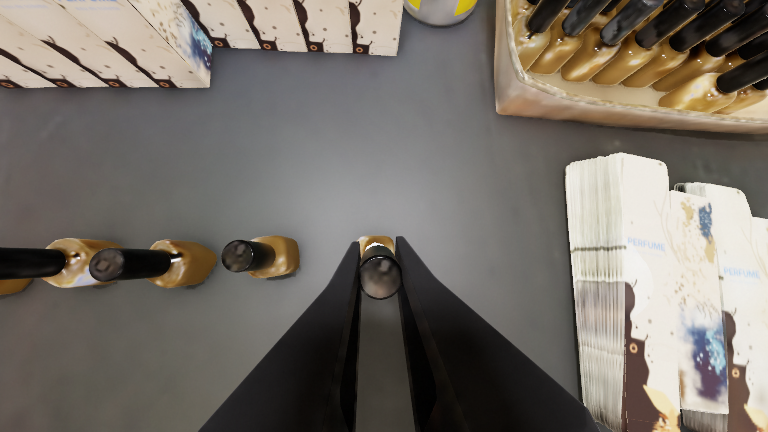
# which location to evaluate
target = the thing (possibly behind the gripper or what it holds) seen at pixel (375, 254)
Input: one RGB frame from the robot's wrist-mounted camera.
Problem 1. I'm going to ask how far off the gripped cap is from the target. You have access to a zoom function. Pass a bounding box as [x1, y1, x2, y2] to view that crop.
[340, 210, 440, 310]
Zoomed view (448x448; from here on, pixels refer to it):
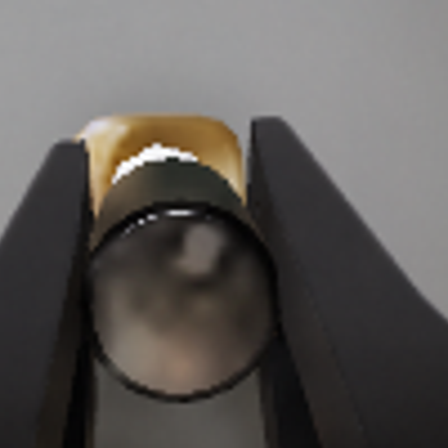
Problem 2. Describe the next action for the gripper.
Tilt the gripped cap's tail end 9.7° up in the image, pivoting on its leading end. Shift the gripped cap 1 mm left and 4 mm up in the image. Then slide it straight on.
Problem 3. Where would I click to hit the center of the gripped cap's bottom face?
(171, 232)
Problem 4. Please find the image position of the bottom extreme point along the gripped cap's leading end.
(170, 309)
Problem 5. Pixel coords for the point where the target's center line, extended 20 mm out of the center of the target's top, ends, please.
(164, 195)
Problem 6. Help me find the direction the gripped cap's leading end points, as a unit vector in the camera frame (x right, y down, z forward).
[-0.05, -0.01, 1.00]
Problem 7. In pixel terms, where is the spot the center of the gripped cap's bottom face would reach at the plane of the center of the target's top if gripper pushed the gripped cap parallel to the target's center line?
(168, 230)
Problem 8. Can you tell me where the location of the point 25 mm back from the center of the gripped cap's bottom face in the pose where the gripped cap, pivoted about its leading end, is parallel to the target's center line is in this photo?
(180, 237)
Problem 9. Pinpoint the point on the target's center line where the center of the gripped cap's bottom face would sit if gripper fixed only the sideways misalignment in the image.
(163, 197)
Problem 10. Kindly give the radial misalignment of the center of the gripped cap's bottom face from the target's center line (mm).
4 mm
